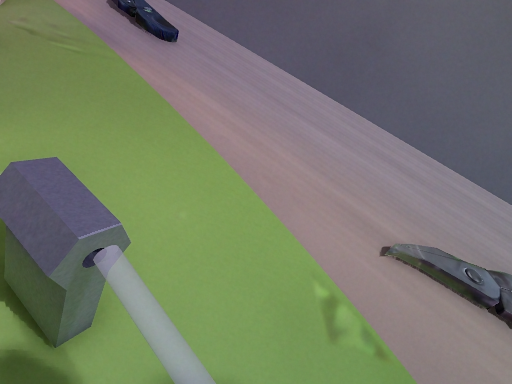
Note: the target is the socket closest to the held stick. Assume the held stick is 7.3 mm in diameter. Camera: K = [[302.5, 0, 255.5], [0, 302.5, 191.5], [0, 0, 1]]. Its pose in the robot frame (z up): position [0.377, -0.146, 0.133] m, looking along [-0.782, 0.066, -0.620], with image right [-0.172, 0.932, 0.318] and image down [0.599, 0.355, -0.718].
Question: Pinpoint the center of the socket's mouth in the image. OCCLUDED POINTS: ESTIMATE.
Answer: (94, 257)

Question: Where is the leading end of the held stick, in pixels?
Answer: (106, 253)

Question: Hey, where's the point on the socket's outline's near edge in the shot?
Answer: (90, 252)

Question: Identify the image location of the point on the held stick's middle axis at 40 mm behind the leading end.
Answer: (188, 373)

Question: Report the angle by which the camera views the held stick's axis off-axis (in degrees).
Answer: 64°

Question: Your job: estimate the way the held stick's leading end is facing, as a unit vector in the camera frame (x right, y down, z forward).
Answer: [-0.67, -0.68, 0.31]

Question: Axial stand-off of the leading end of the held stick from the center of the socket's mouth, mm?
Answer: 5.7 mm

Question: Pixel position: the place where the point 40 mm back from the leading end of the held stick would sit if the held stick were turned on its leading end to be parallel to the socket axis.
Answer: (202, 359)

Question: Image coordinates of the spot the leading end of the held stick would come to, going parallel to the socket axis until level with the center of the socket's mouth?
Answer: (94, 241)

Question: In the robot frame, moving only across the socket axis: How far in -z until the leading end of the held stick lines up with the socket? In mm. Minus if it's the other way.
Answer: +8.4

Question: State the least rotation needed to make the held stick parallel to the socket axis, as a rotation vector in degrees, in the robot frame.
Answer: [4, -2, 5]

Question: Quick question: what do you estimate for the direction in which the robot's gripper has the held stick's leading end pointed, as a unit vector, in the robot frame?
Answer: [-0.54, -0.84, 0.08]

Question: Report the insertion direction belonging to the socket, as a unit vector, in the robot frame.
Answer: [-0.46, -0.89, 0.00]

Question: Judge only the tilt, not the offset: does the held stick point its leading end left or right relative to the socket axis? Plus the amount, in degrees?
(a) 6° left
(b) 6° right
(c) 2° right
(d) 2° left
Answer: b

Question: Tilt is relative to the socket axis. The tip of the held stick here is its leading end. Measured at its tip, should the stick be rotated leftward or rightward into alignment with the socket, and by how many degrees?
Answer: Leftward, 6°

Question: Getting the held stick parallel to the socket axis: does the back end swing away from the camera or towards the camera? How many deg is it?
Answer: towards, 3°

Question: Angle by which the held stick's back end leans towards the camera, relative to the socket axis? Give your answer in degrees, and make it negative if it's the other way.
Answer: -3

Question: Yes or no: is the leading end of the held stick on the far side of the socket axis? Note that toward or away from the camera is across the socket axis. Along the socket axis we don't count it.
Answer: no

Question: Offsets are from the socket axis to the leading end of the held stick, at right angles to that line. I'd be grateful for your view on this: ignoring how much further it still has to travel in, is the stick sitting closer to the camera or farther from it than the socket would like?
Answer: closer
